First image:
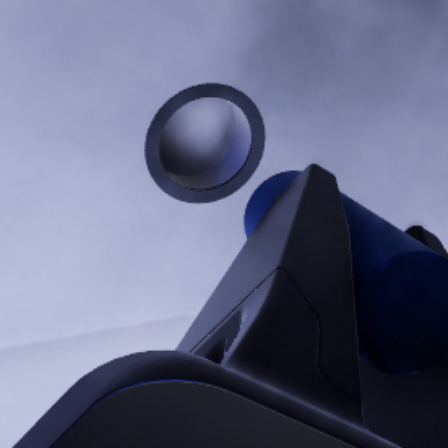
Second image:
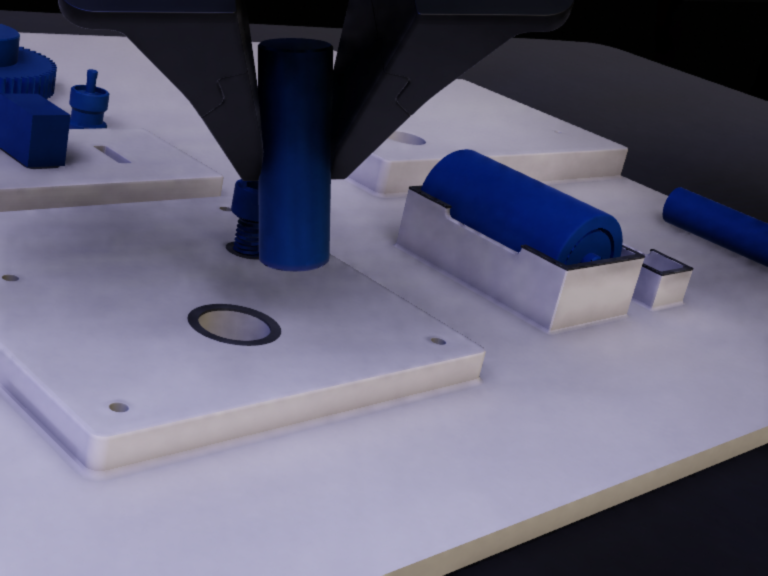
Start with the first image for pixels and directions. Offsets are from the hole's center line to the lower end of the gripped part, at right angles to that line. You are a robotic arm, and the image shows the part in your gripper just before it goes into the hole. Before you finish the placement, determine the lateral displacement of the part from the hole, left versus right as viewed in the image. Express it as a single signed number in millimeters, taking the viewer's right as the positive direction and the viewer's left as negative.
+7 mm
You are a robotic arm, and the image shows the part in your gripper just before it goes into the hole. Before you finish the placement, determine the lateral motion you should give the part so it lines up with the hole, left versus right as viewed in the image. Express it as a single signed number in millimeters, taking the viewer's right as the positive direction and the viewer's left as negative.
-7 mm
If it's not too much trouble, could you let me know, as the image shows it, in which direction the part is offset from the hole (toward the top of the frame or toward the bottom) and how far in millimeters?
Toward the bottom of the frame, 8 mm
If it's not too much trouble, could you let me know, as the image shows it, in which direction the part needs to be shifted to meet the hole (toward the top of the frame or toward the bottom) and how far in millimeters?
Toward the top of the frame, 8 mm
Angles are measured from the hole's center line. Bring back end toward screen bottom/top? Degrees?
Toward screen bottom, 8°
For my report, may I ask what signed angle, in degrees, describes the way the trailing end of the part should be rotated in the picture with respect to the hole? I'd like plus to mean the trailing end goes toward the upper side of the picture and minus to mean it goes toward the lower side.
-8°
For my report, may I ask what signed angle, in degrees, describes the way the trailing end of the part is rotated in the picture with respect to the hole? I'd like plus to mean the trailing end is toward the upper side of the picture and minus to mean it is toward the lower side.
+8°
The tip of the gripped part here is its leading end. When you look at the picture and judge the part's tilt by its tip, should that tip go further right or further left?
The tip should go further left.
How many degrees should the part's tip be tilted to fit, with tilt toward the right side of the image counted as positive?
-6°
